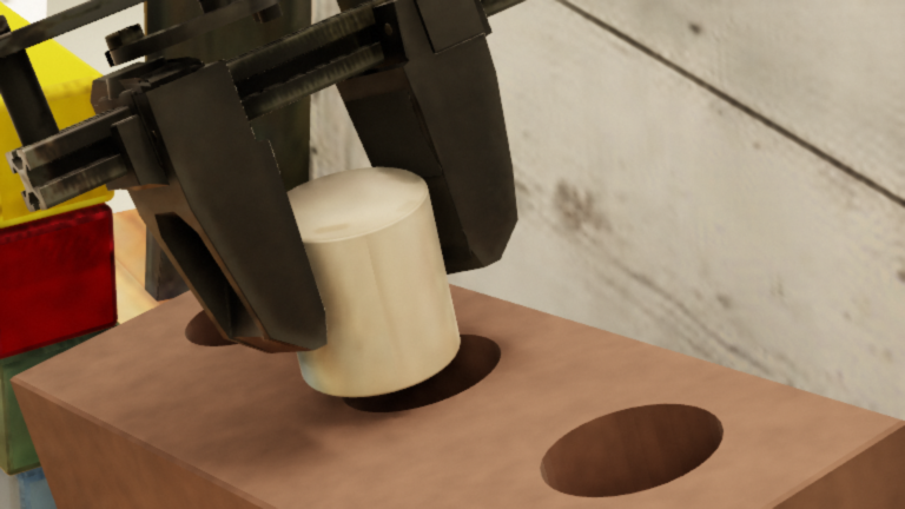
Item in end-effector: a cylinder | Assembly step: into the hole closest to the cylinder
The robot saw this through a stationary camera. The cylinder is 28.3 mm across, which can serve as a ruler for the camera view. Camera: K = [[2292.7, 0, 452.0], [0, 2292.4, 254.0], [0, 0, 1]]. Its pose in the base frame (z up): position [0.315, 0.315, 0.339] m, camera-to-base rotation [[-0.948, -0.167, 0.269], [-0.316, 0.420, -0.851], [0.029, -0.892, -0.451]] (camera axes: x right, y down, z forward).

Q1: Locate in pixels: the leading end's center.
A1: (381, 357)

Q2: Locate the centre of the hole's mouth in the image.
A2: (420, 372)

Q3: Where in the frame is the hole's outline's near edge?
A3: (431, 404)

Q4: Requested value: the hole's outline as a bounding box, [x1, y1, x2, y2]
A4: [341, 334, 500, 412]

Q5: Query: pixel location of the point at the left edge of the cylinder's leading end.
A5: (302, 376)

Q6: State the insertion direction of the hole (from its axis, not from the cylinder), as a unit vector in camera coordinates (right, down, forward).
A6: [0.26, 0.90, 0.35]

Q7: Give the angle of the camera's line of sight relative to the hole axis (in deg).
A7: 67°

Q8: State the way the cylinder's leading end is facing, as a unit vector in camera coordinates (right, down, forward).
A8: [0.19, 0.89, 0.42]

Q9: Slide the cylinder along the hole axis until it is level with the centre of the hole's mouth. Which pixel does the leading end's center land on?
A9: (390, 386)

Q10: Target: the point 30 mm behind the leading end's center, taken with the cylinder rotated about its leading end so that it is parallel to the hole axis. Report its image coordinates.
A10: (333, 201)

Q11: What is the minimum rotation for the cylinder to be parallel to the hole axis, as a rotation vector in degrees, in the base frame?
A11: [2, 5, -1]

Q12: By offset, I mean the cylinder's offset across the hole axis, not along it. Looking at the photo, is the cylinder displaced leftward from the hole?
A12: Yes

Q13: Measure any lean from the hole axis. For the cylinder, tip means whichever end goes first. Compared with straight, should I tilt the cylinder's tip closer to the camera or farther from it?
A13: Closer to the camera.

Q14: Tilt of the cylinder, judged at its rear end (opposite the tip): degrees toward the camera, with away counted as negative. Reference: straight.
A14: 5°

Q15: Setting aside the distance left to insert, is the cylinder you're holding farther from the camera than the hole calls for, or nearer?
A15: Nearer

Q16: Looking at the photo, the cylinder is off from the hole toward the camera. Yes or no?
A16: Yes

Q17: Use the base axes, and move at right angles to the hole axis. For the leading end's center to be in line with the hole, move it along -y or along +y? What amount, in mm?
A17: -y, 4.7 mm

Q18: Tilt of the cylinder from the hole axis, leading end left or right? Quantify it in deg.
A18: Left, 3°

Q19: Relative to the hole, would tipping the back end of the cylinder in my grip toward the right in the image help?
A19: No

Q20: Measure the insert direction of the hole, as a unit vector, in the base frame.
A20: [-0.30, 0.00, -0.95]

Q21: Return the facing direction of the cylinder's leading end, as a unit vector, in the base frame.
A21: [-0.21, -0.04, -0.98]
